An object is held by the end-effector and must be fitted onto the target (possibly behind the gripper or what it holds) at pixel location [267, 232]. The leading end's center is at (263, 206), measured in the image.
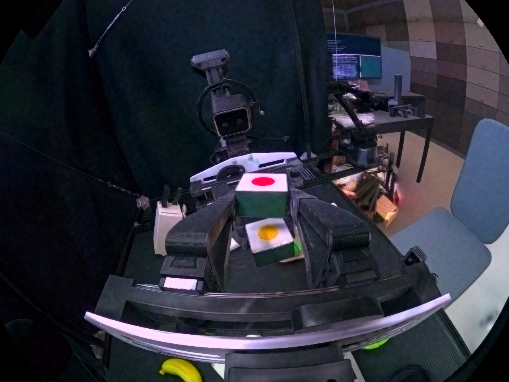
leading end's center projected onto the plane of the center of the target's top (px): (267, 229)
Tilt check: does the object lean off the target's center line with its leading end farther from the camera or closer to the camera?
closer
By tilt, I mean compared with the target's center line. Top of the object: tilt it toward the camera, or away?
Toward
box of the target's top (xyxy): [244, 213, 295, 254]
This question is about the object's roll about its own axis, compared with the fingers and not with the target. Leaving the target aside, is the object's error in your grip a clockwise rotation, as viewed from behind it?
Yes
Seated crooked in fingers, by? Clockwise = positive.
+6°
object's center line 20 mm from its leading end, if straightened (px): (259, 185)
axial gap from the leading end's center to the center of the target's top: 28 mm
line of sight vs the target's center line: 44°
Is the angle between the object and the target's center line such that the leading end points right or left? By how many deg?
left, 9°
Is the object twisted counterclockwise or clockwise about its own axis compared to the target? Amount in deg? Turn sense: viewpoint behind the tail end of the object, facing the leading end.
clockwise, 18°
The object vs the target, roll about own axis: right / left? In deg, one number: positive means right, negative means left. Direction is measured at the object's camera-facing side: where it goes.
-18
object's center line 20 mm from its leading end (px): (263, 183)
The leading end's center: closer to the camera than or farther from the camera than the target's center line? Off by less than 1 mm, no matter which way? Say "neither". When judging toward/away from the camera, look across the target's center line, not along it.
farther
